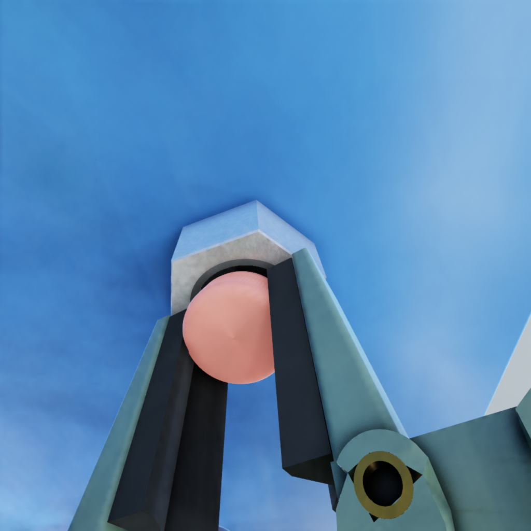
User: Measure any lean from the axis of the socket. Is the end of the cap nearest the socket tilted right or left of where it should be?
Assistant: right

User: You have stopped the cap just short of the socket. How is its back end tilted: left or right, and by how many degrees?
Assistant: Left, 11°

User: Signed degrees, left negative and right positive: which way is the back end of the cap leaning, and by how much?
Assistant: -11°

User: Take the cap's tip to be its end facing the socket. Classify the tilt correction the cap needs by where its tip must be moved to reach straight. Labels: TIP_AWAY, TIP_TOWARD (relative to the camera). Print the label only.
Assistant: TIP_TOWARD

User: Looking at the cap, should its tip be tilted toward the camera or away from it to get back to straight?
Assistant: toward

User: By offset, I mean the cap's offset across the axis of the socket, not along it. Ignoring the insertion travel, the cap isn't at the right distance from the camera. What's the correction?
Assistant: Move it farther from the camera.

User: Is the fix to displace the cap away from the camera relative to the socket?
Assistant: Yes

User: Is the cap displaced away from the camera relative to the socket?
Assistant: No
